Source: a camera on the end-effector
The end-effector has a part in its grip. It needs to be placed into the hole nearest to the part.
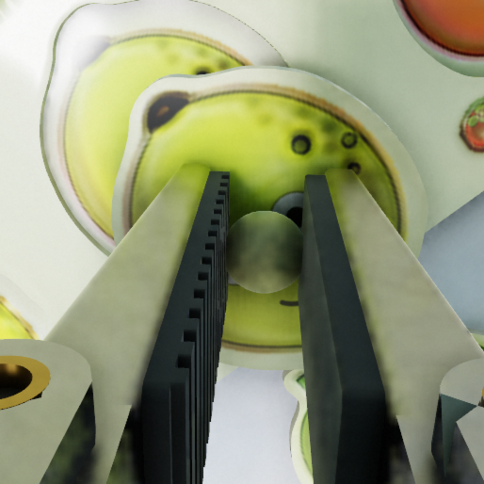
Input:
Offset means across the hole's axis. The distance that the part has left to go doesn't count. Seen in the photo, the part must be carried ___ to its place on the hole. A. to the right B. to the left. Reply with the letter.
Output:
B
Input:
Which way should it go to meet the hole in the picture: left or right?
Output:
Left
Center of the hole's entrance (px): [178, 145]
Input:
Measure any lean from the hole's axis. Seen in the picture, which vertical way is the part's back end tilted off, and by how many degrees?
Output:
Down, 5°
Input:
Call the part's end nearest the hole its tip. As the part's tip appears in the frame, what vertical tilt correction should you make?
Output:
Tip tilted down
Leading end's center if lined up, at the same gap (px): [176, 168]
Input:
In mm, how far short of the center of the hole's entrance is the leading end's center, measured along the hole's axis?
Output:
Unclear when looking along the axis: about 22 to 37 mm. A side view would settle it.
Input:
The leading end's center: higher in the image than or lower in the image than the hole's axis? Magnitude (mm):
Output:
Lower, 9.8 mm
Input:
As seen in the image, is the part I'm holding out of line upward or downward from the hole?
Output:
downward
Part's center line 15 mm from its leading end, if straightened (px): [276, 253]
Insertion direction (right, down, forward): [-0.08, -0.35, 0.93]
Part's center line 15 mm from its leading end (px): [265, 262]
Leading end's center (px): [266, 226]
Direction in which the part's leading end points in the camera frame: [0.02, -0.44, 0.90]
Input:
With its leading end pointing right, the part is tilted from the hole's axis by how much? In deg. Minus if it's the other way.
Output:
6
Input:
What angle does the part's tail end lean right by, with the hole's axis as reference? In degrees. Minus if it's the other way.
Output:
-6
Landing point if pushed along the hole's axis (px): [254, 195]
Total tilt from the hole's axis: 8°
